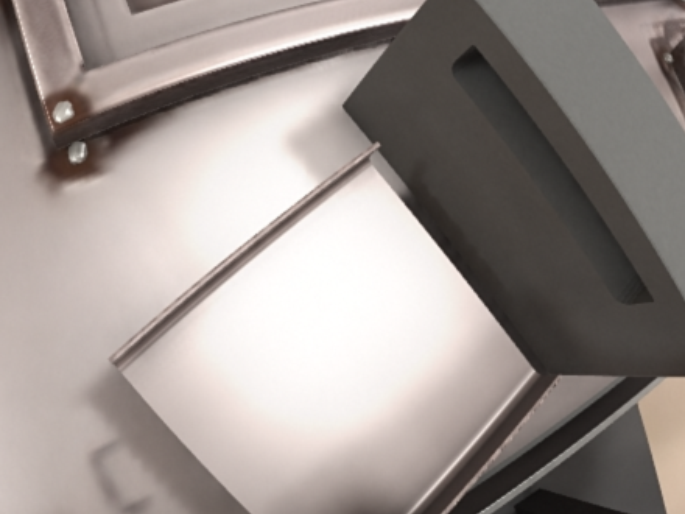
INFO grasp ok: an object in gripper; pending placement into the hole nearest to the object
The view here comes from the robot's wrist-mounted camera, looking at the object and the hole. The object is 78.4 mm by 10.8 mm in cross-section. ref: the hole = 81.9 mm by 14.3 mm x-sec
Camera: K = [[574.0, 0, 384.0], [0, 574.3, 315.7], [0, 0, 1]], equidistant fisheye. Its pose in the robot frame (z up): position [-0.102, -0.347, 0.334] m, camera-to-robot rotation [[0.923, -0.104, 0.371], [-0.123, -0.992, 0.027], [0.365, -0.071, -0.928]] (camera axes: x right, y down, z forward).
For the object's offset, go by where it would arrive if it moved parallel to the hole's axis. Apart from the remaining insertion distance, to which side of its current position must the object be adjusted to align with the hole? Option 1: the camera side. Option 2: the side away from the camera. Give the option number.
1
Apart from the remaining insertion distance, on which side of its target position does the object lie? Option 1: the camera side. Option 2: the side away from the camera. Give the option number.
2
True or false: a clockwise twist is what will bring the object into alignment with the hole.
True
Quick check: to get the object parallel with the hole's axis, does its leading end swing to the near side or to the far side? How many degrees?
2.5° to the near side
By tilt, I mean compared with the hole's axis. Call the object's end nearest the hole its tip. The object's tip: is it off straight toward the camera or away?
Away, by 2.5°.
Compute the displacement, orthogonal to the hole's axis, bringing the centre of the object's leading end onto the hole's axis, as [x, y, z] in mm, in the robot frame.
[-1.7, 2.4, 15.7]
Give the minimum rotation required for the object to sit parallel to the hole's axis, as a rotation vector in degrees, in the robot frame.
[1, -2, 1]
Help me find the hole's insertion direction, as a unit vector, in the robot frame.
[0.82, 0.57, 0.00]
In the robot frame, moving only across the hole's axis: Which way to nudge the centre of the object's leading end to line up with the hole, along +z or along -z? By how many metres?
0.016 m +z
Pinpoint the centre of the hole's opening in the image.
[556, 183]
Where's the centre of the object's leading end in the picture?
[465, 267]
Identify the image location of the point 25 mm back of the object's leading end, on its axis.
[401, 330]
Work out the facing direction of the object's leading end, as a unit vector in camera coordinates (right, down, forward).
[0.68, -0.64, 0.36]
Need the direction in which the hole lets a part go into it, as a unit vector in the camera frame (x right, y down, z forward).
[0.69, -0.65, 0.32]
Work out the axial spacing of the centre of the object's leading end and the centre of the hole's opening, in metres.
0.028
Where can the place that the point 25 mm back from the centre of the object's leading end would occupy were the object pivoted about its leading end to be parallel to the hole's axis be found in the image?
[400, 331]
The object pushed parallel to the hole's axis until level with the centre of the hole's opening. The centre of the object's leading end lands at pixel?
[528, 206]
